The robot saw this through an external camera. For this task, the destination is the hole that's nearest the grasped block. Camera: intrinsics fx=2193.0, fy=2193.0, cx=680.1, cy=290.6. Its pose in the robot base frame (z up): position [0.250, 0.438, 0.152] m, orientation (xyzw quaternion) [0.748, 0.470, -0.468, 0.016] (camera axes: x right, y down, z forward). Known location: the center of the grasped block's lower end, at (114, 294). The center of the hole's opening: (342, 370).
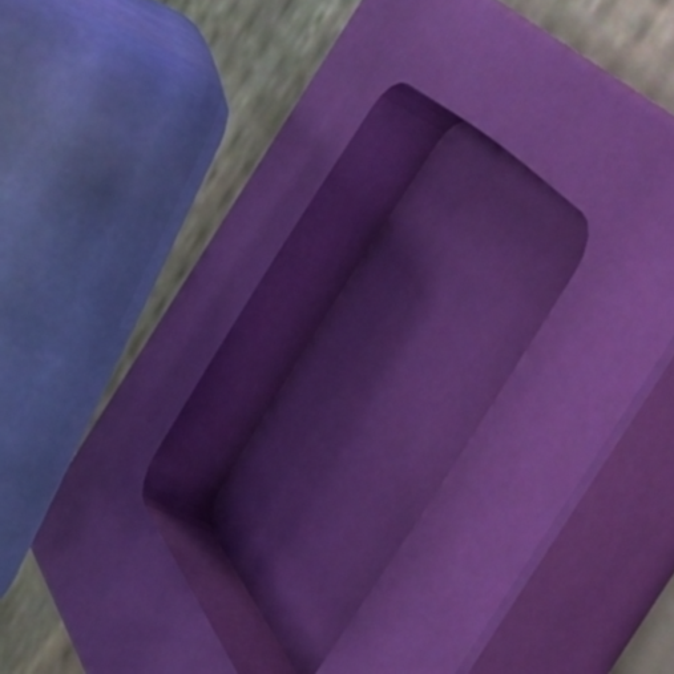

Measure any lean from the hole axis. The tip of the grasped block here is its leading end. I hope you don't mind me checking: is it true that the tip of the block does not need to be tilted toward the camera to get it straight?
Yes
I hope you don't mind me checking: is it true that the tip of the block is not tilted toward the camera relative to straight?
No
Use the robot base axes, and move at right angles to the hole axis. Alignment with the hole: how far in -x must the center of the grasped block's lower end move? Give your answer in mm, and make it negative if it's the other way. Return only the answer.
-13.1
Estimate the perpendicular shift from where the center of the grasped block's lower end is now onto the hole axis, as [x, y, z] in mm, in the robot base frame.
[13.1, 17.3, 0.0]
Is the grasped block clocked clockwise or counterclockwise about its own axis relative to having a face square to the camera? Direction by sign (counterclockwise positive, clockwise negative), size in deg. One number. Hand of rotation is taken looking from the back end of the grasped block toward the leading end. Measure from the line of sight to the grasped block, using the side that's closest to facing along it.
-14
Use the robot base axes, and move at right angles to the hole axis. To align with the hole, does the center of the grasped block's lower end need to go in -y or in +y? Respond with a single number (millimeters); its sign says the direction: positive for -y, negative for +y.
-17.3
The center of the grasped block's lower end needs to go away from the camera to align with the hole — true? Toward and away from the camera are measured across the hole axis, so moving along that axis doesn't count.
no
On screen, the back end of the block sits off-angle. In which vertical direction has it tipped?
Down
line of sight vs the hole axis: 63°
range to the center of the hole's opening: 29.2 cm
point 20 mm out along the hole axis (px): (215, 307)
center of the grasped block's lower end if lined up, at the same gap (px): (186, 293)
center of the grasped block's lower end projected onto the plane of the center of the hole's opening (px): (264, 367)
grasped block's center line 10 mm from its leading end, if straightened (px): (48, 262)
